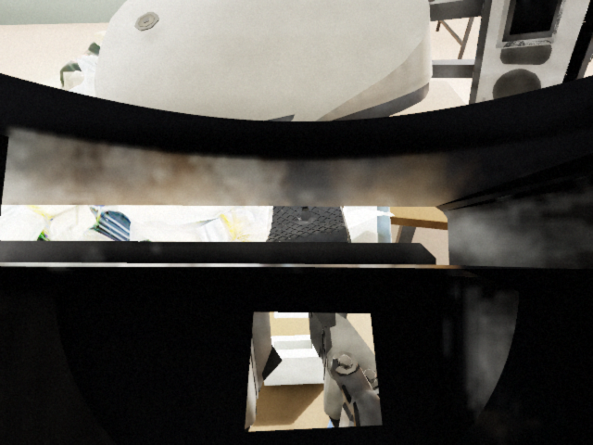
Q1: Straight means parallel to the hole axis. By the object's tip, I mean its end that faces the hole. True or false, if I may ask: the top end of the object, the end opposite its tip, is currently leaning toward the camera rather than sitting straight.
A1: False
